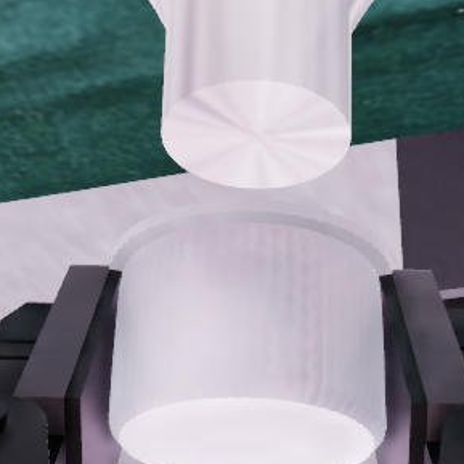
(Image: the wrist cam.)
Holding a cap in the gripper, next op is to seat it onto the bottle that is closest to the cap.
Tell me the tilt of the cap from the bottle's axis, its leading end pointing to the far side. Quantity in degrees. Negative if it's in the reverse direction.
-1.4
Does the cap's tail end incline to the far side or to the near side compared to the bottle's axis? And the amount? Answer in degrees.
1.4 deg to the far side
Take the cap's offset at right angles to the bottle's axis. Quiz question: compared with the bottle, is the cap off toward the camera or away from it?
Toward it
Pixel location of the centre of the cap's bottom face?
[250, 268]
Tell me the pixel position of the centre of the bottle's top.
[256, 138]
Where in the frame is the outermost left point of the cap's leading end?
[110, 265]
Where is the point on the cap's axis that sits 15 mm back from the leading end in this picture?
[248, 385]
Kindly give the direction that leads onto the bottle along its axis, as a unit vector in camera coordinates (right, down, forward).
[0.03, -0.81, 0.58]
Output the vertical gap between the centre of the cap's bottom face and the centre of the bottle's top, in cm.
2.26
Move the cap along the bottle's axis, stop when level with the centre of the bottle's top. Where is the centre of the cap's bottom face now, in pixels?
[254, 118]
